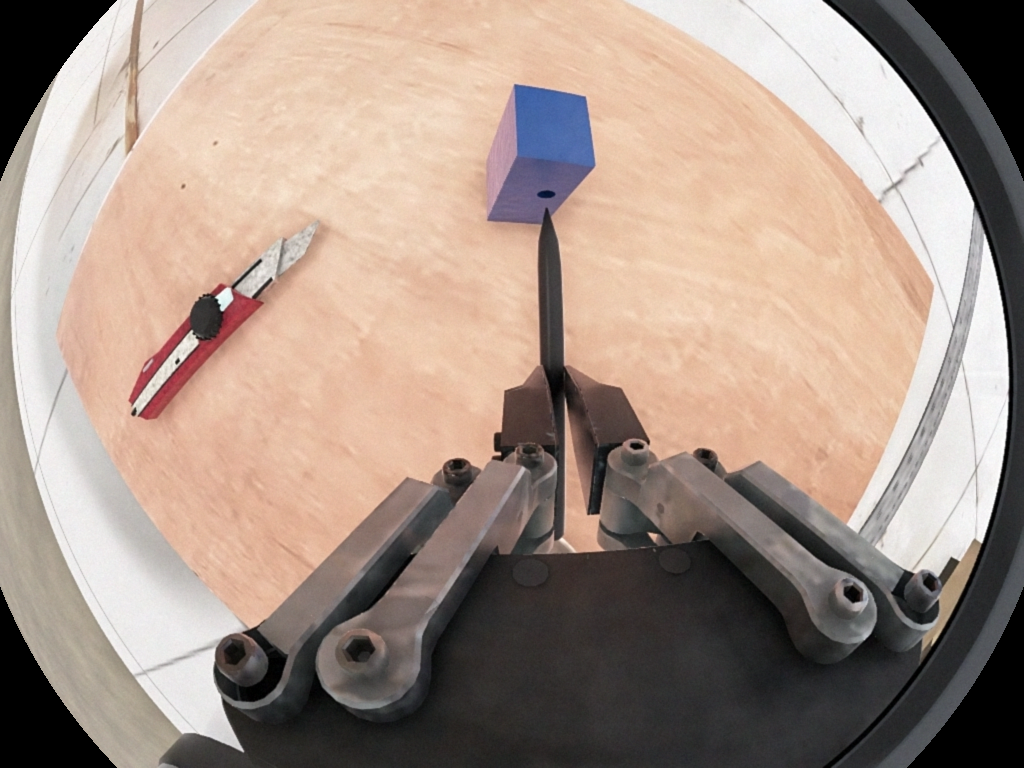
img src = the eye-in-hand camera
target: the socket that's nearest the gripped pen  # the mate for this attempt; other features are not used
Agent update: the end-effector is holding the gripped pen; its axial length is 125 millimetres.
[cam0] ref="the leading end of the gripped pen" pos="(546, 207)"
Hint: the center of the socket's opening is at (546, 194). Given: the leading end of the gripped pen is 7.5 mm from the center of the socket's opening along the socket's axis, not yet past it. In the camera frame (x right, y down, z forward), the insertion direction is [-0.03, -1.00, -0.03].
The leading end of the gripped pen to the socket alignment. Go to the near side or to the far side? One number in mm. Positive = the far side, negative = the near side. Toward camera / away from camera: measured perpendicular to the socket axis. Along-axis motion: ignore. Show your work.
Leading end at (546, 207), socket at (546, 194)
Gap along the axis ≈ 7.5 mm
Pushed straight in, it lands at (545, 191)
Its miss has a component of 3.4 px to the near side
Scale that way ≈ 1.12 px/mm
Offset = 3.4 / 1.12 = 3.0 mm
=> +3.0
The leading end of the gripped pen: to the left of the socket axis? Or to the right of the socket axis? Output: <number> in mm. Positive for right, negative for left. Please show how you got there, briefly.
Leading end at (546, 207), socket at (546, 194)
Gap along the axis ≈ 7.5 mm
Pushed straight in, it lands at (545, 191)
Its miss has a component of 0.4 px left
Scale that way ≈ 2.58 px/mm
Offset = 0.4 / 2.58 = 0.2 mm
=> -0.2
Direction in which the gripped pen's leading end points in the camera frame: [-0.02, -1.00, -0.03]
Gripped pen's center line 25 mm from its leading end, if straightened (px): (549, 269)
